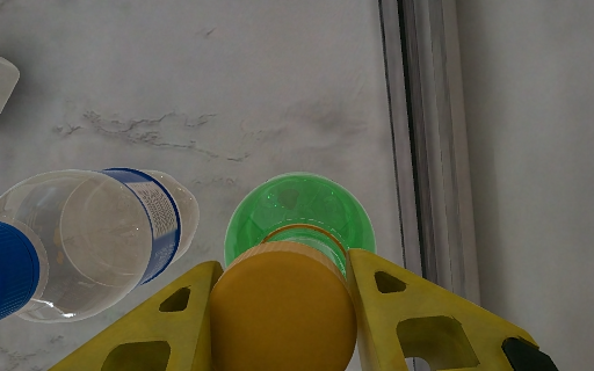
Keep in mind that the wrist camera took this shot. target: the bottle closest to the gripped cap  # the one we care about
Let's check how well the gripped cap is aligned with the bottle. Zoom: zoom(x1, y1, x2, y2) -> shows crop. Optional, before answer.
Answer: zoom(150, 121, 400, 371)
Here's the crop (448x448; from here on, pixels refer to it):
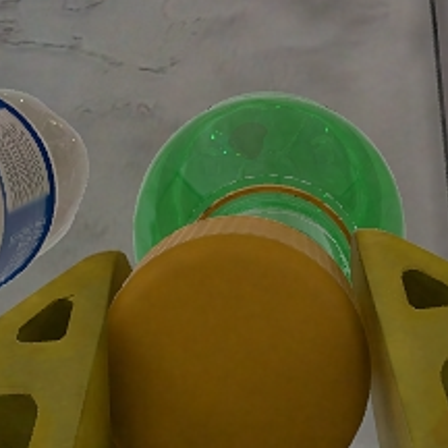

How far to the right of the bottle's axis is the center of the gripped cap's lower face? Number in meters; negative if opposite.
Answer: -0.0038

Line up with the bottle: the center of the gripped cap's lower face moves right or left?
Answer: right

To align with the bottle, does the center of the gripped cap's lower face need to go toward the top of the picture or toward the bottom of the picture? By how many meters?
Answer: down, 0.0004 m

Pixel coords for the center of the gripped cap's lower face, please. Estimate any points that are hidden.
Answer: (238,340)

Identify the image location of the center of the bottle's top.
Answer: (269,297)

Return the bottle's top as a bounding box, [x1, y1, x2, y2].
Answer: [185, 213, 353, 379]

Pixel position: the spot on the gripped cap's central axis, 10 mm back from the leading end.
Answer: (233,367)

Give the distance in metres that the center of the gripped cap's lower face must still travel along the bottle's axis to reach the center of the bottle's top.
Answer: Hard to tell when looking along the axis: roughly 0.0150 to 0.0280 m. A look from the side would help.

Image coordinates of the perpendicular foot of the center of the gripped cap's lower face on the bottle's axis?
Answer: (269,343)

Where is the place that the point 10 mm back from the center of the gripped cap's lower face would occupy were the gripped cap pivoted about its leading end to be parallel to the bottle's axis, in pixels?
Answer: (234,368)

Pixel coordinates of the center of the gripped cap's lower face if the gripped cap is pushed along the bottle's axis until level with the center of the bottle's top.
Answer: (243,294)
